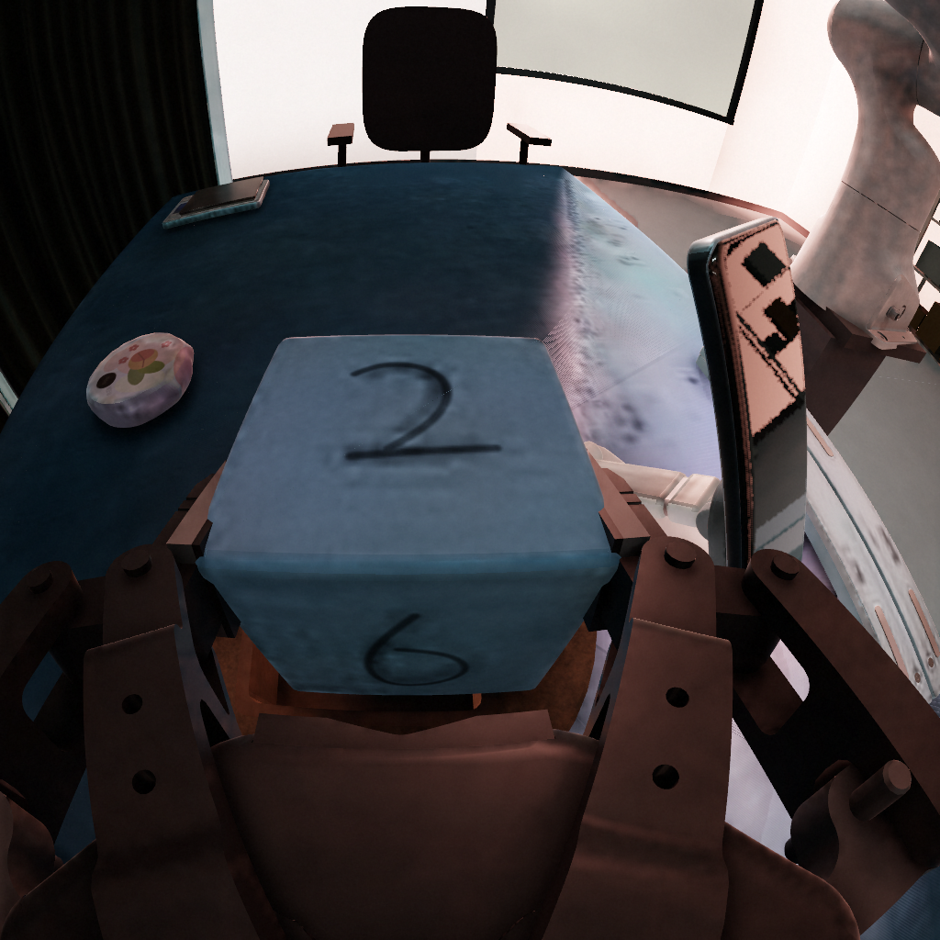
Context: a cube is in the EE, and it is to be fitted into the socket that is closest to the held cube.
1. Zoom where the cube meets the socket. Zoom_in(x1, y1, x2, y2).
zoom_in(110, 360, 670, 920)
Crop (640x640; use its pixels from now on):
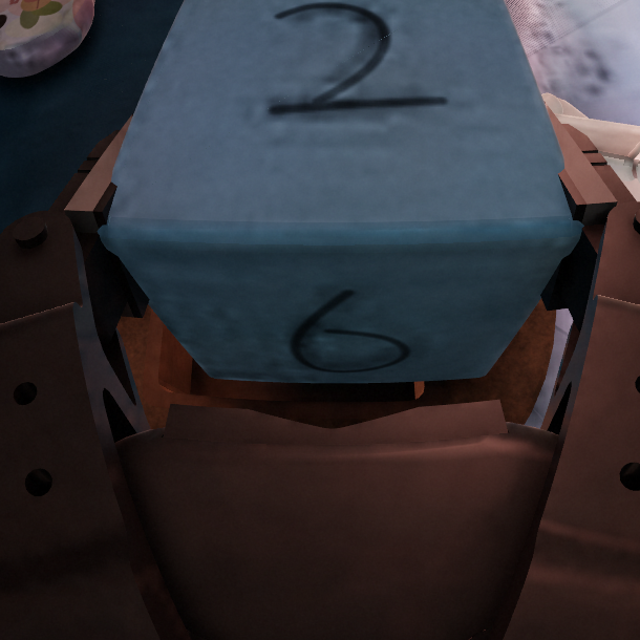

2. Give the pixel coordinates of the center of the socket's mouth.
(289, 273)

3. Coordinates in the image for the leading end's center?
(344, 257)

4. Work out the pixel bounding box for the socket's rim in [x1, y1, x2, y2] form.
[156, 164, 425, 399]

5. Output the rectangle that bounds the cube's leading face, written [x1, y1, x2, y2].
[205, 156, 488, 381]

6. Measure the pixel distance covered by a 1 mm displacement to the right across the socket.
3.5

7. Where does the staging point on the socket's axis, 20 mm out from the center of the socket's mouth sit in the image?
(279, 243)

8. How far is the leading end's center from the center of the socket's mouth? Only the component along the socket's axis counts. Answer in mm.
8.1 mm

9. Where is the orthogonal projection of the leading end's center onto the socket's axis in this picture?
(285, 262)

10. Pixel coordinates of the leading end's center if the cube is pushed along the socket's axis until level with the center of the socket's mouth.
(345, 268)

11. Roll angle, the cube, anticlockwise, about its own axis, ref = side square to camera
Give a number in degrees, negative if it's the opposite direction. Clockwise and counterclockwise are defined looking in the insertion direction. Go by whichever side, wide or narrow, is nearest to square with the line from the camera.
-3

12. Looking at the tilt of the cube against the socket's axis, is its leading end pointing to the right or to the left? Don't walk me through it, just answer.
Left

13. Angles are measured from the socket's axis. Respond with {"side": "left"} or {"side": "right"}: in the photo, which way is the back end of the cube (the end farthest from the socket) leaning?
{"side": "right"}

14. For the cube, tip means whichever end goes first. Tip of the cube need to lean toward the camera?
No

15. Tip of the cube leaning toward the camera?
Yes

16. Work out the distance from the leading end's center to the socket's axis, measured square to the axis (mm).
16.1 mm
